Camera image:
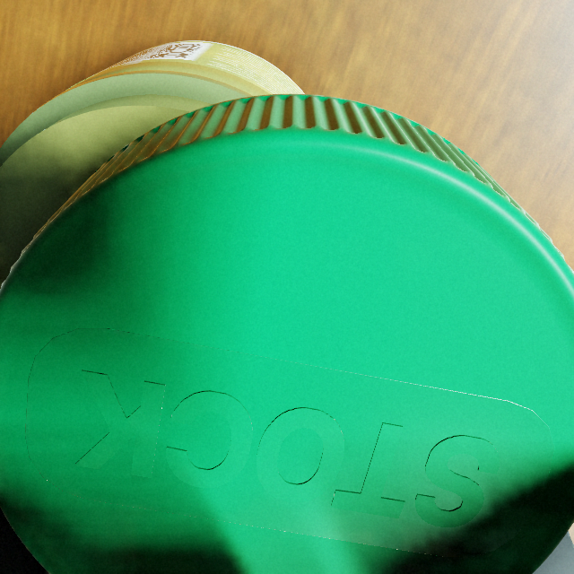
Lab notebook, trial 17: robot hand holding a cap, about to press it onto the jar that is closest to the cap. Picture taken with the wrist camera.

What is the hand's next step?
Shift the cap 21 mm left and 5 mm farther from the camera. Then slide it straight on.
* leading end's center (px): (290, 358)
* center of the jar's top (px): (156, 295)
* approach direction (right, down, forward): [0.00, -0.42, 0.91]
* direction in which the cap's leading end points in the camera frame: [0.00, -0.39, 0.92]
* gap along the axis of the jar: 21 mm
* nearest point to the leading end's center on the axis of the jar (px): (128, 363)
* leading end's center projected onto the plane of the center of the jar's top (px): (289, 291)
